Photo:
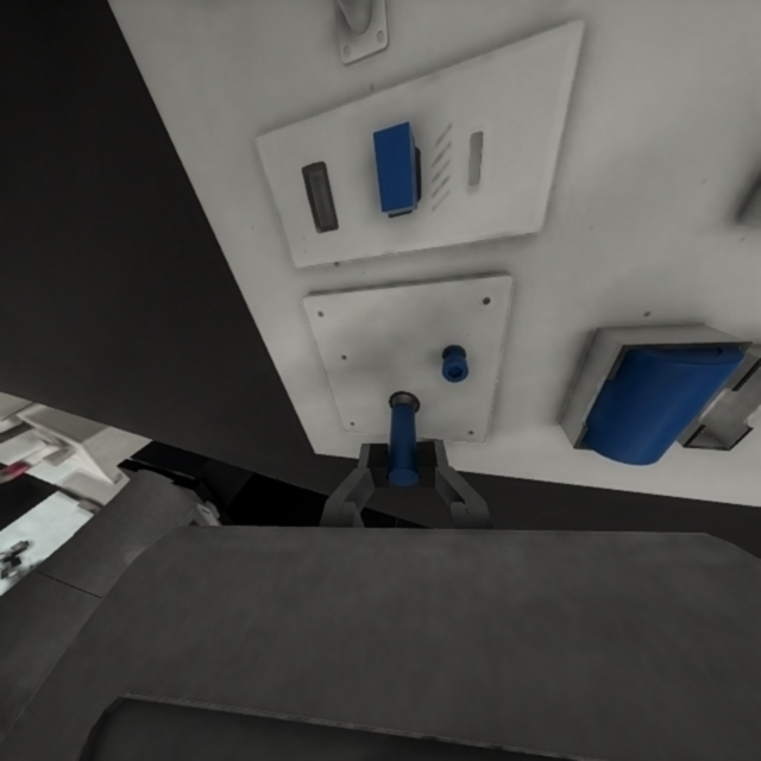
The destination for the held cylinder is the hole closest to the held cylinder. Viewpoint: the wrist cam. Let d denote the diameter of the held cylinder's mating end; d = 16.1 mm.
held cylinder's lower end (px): (402, 411)
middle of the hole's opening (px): (404, 404)
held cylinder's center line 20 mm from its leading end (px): (403, 432)
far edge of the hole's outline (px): (402, 412)
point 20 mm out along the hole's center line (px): (399, 424)
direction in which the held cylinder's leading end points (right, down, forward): [0.08, -0.55, 0.83]
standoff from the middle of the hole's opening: 4 mm
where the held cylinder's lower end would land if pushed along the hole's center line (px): (403, 407)
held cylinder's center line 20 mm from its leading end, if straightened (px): (397, 432)
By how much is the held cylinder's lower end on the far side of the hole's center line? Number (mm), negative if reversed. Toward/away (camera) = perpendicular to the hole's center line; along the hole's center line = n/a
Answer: +3
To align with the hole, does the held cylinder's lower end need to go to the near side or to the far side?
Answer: near side
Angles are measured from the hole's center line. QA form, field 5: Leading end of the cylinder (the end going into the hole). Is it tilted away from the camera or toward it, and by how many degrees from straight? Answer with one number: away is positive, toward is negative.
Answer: 2°
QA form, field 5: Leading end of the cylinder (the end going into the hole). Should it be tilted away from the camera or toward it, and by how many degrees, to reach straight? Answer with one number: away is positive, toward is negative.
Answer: -2°
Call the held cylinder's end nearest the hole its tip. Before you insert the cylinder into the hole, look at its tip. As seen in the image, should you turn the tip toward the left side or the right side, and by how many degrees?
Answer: The right side, 9 degrees
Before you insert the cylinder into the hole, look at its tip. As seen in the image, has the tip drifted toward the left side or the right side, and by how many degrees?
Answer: The left side, 9 degrees
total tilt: 9°
